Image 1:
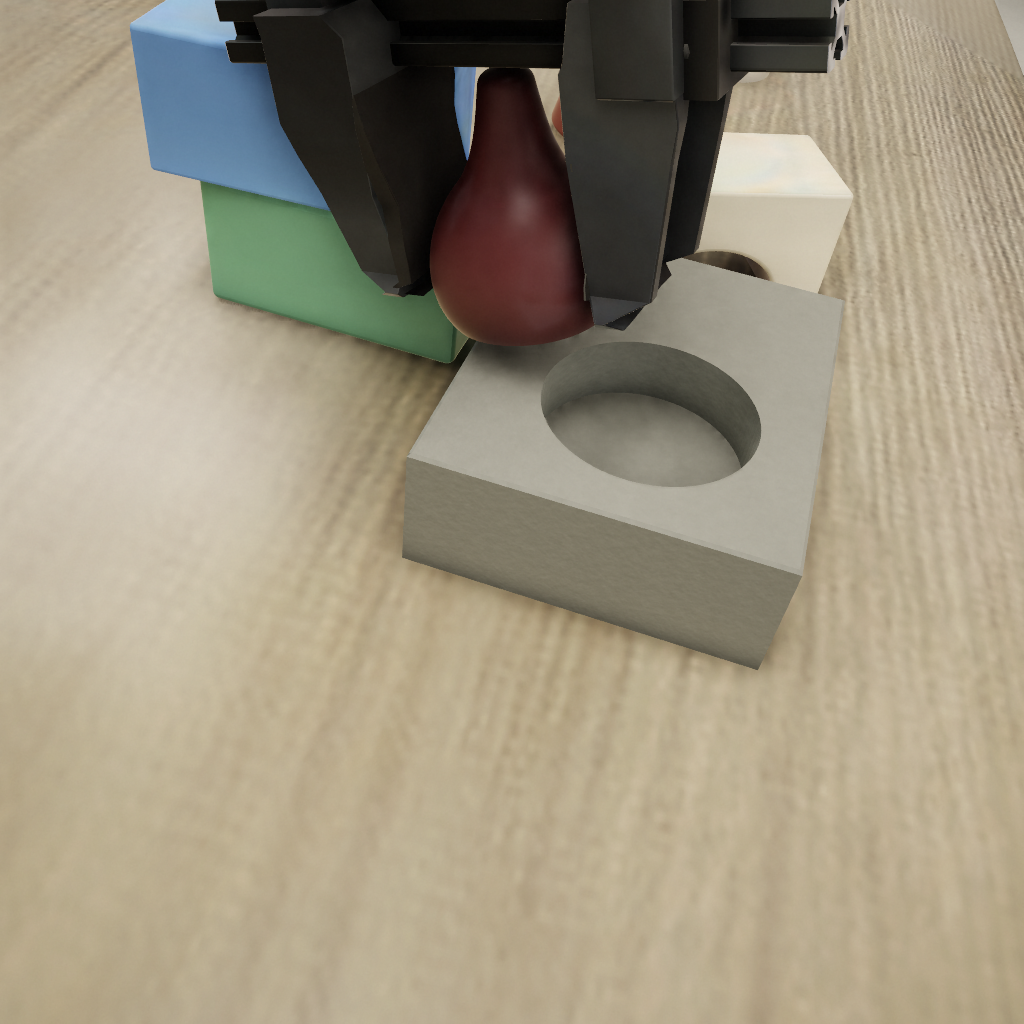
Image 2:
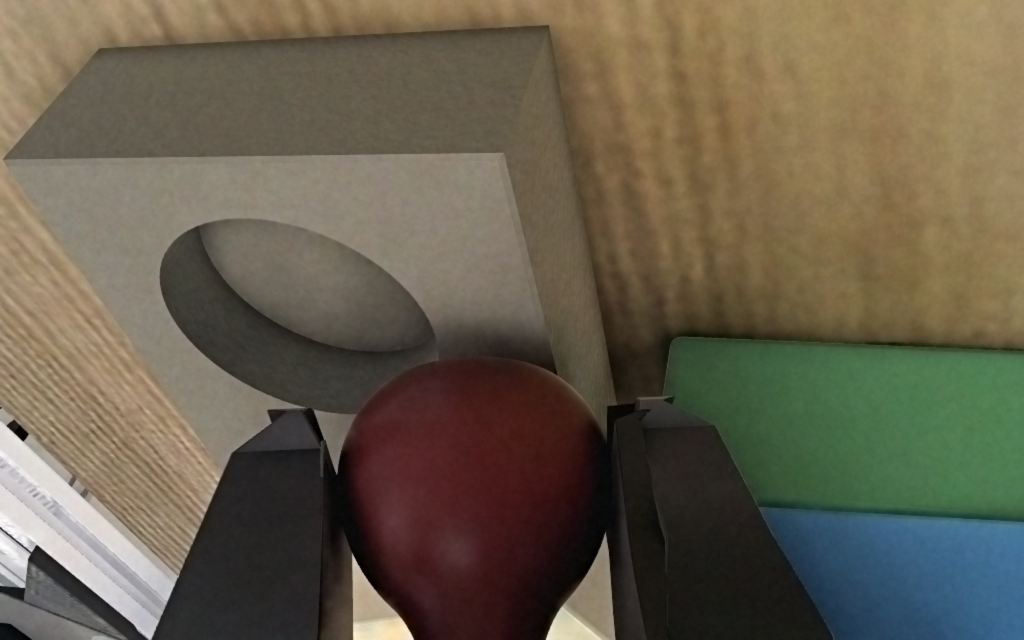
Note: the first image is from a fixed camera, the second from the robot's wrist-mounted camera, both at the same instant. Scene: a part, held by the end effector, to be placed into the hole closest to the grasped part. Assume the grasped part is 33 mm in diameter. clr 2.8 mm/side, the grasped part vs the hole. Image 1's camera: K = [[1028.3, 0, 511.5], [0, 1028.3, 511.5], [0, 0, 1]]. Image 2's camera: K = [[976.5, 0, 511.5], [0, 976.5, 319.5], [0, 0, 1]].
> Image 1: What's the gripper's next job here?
Tilt the part's tail end 14° right and 7° towards the camera, pivoting on its leading end. Shift the part 23.9 mm right and 10.6 mm towards the camera. Then guide it straight in.
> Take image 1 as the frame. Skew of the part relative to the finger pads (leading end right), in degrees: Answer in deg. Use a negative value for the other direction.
0
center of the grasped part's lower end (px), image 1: (531, 309)
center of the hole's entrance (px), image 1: (651, 408)
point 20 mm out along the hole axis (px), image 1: (676, 313)
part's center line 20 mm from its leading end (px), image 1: (518, 198)
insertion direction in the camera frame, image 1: [-0.11, 0.70, 0.71]
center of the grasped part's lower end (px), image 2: (473, 421)
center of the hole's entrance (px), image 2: (298, 326)
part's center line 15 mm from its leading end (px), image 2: (477, 529)
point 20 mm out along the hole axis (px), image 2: (239, 449)
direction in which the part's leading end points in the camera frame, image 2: [-0.05, -0.78, 0.62]
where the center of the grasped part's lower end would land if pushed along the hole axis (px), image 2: (488, 370)
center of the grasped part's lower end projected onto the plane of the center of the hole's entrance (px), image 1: (525, 347)
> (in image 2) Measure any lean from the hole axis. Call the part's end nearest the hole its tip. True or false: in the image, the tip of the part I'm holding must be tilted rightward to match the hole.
True
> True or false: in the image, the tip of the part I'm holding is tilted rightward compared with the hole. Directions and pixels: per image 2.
False
